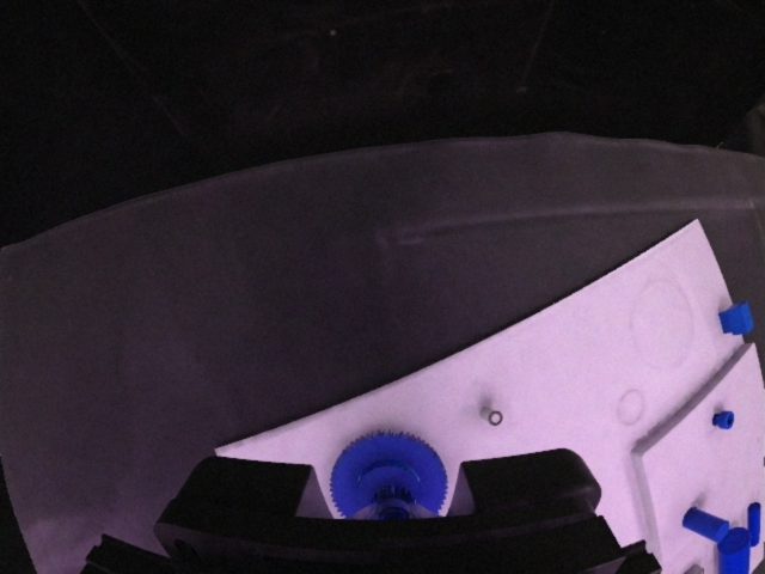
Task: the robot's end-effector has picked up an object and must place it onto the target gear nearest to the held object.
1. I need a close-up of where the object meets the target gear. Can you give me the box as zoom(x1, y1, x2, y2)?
zoom(330, 440, 460, 570)
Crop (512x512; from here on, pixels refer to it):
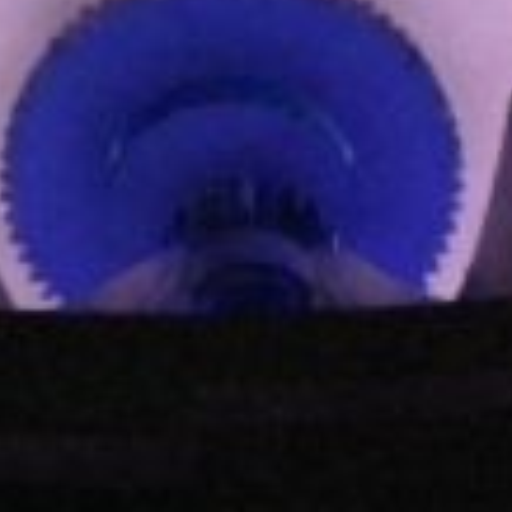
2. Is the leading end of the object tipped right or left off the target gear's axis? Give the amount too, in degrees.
1 deg left
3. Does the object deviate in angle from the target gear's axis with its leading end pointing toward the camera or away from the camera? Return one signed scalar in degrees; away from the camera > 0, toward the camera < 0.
-1
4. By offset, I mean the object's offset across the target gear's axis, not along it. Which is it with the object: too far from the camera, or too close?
Too far from the camera, 3.8 mm.
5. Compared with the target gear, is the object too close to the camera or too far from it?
Too far
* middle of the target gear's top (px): (231, 218)
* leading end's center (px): (248, 248)
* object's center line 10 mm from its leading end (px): (250, 282)
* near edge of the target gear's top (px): (230, 97)
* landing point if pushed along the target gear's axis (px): (248, 244)
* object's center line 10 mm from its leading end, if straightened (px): (248, 280)
